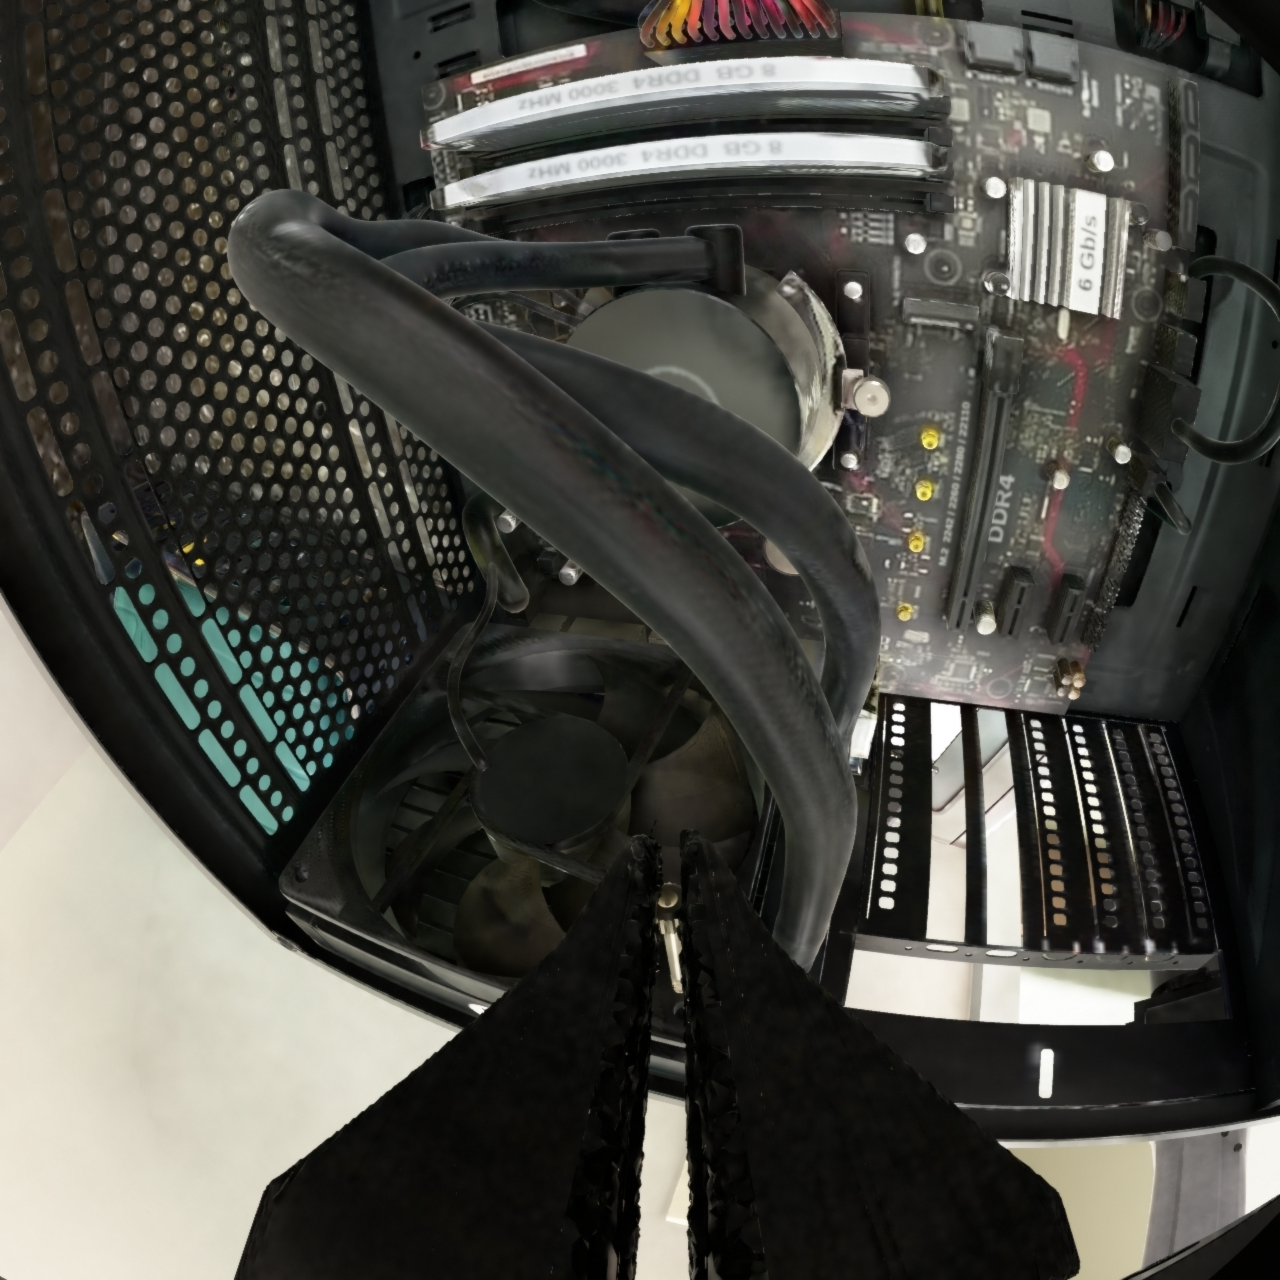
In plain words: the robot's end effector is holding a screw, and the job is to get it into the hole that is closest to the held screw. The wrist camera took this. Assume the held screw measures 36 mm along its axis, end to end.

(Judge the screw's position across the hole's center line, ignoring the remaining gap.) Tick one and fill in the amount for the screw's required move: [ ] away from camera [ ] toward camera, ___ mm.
Toward camera, 5.1 mm
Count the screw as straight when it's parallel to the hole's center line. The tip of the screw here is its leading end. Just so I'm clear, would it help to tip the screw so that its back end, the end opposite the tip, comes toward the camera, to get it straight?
Yes
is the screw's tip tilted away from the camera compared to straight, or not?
no
